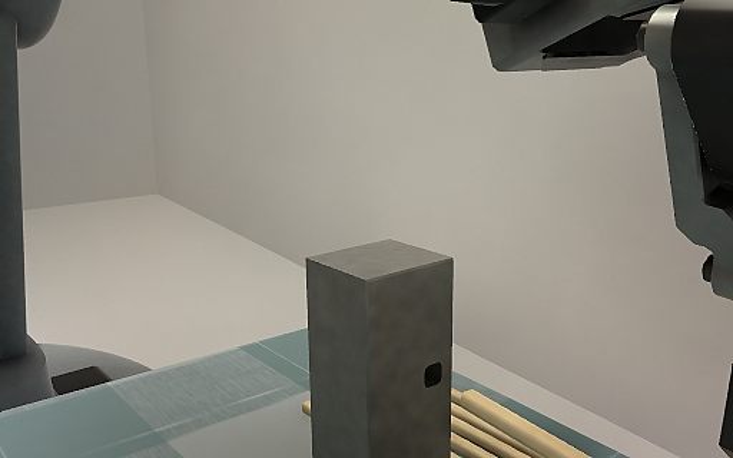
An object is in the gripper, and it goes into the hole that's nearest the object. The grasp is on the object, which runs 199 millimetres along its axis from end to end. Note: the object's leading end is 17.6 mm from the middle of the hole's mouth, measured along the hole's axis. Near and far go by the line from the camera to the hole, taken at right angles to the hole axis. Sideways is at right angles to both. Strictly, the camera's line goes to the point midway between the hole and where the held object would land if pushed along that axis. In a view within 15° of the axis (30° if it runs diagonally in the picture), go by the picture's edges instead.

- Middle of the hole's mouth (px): (433, 374)
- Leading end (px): (466, 397)
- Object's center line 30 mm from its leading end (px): (540, 441)
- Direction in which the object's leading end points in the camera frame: [-0.59, -0.24, 0.77]
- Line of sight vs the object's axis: 52 degrees
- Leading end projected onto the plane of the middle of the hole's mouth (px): (427, 379)
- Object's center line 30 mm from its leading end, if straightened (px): (543, 435)
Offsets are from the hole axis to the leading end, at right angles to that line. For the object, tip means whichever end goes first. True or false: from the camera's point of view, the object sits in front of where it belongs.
True
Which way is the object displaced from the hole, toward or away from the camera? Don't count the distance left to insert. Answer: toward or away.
toward
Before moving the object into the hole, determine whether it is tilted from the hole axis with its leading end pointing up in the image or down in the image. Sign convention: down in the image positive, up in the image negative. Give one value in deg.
-4
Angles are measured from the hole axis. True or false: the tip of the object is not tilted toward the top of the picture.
False
